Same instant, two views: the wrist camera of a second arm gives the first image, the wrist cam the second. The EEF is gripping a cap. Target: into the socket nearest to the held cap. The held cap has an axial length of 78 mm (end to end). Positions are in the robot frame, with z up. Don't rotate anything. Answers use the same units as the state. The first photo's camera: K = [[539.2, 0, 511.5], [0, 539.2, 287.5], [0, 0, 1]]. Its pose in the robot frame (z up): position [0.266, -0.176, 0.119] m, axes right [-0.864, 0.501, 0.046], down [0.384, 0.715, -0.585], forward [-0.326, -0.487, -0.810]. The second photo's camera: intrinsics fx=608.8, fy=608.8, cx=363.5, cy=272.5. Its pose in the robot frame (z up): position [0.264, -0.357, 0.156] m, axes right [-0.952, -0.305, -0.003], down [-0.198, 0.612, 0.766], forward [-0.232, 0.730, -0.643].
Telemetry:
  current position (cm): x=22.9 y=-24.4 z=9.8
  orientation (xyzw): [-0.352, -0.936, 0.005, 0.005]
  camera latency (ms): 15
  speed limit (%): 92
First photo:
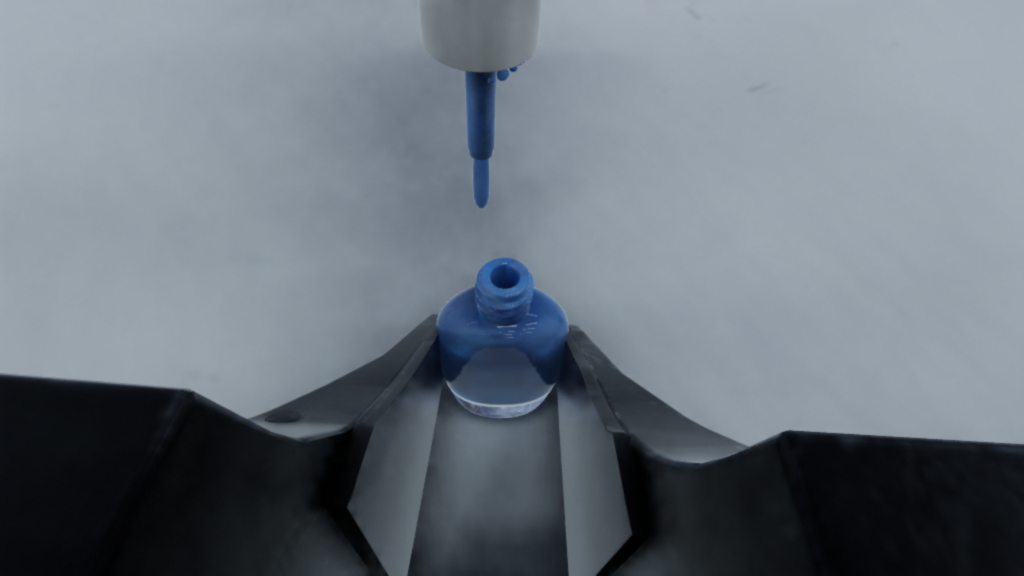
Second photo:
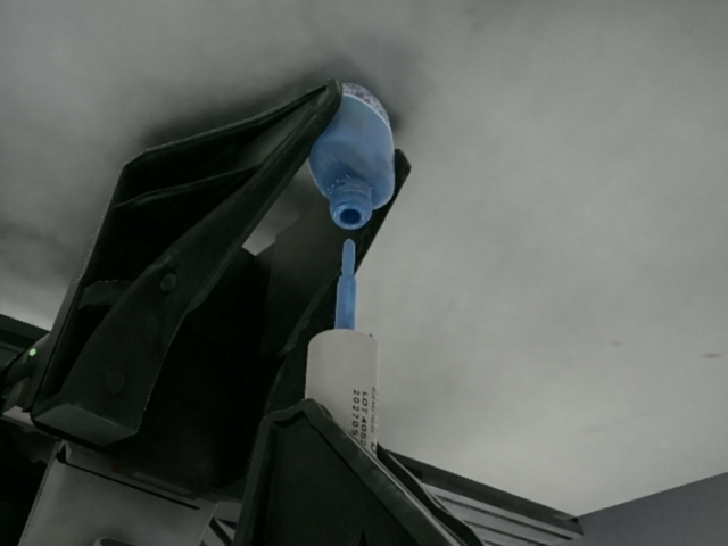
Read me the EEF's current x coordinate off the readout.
22.9

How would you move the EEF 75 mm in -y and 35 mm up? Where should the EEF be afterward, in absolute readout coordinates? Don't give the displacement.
x=22.9 y=-31.9 z=13.3

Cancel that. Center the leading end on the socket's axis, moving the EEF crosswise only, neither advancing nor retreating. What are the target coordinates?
x=22.7 y=-23.7 z=9.8
